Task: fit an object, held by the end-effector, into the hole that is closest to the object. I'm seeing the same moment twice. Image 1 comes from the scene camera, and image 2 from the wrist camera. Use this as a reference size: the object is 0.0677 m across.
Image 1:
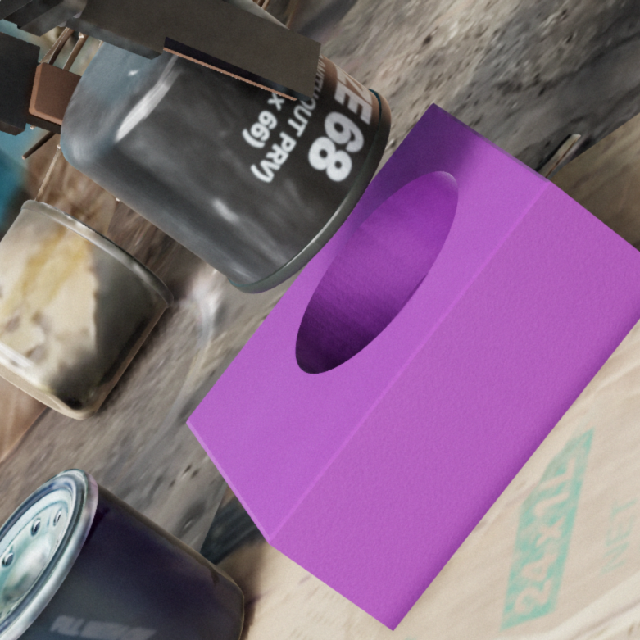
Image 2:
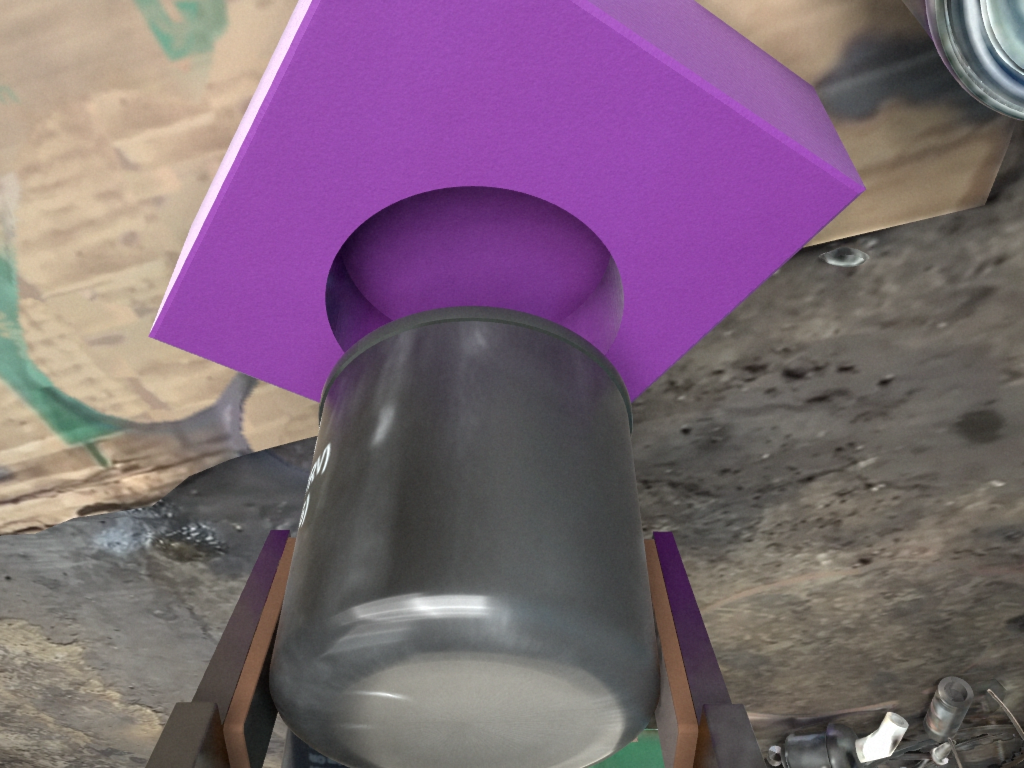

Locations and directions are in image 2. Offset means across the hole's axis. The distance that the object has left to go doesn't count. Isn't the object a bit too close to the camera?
No

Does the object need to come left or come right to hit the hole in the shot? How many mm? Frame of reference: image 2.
Left, 0.6 mm

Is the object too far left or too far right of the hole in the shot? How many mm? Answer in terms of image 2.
Right, 0.6 mm

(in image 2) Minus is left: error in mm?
0.6 mm
